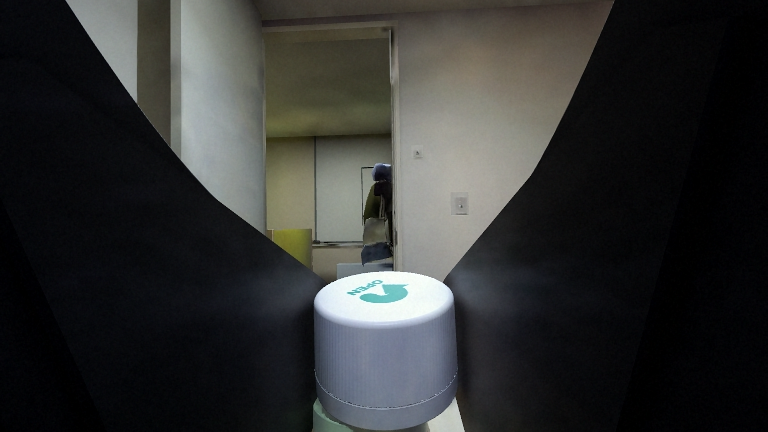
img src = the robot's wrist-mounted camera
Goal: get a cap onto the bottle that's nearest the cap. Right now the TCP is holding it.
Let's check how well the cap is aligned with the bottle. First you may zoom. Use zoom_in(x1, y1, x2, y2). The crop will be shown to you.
zoom_in(200, 152, 480, 432)
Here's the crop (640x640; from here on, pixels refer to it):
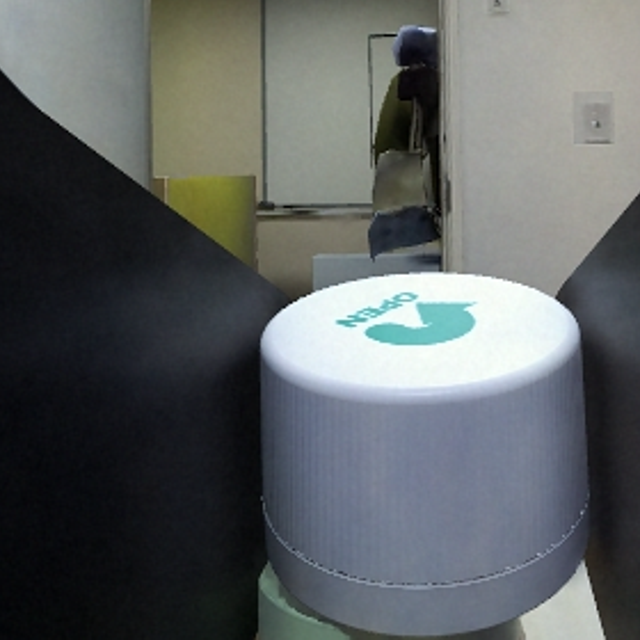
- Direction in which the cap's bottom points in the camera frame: [0.03, 0.99, 0.16]
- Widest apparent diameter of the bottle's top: 263 px
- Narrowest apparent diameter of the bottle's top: 124 px
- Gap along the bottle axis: 3.3 mm
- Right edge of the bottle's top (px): [518, 551]
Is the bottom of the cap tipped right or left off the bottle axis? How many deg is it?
1° right
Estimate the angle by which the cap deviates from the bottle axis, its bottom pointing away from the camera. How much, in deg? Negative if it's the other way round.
11
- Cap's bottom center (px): [426, 519]
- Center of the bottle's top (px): [388, 555]
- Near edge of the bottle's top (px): [385, 627]
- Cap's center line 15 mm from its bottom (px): [421, 375]
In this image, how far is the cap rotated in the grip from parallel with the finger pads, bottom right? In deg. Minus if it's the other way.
0
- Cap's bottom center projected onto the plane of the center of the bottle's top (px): [427, 554]
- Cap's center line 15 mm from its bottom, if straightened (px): [424, 365]
